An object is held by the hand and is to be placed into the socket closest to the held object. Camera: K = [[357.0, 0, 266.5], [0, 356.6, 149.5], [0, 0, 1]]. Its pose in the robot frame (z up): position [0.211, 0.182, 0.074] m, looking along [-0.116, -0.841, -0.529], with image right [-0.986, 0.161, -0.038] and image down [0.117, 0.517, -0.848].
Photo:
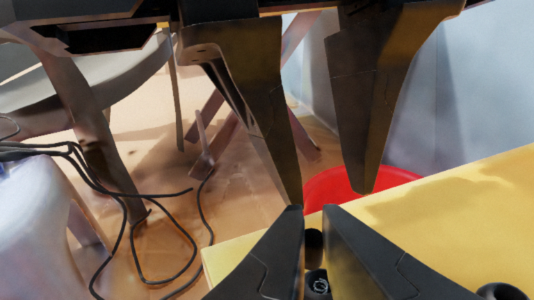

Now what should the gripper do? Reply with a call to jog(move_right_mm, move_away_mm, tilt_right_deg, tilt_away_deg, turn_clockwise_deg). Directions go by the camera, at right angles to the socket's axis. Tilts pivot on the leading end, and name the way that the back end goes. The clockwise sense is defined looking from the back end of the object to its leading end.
jog(3.8, -1.6, -1, 9, 0)

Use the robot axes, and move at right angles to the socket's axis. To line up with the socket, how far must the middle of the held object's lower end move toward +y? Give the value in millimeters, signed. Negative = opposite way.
3

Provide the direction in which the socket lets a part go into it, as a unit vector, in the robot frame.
[0.00, 0.00, -1.00]

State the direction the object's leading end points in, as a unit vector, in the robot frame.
[-0.03, -0.15, -0.99]

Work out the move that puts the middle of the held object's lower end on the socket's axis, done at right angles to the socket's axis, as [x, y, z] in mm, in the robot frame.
[-3.1, 2.7, 0.0]

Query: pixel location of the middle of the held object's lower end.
[310, 260]

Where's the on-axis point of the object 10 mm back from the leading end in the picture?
[311, 242]

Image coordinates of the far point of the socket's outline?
[321, 270]

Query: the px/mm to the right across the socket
3.1

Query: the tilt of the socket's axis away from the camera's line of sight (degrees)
38.1 degrees

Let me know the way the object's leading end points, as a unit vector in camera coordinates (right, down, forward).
[0.04, 0.76, 0.65]

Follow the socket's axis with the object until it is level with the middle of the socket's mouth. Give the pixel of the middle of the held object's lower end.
[309, 276]

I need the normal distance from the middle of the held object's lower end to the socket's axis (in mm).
4 mm
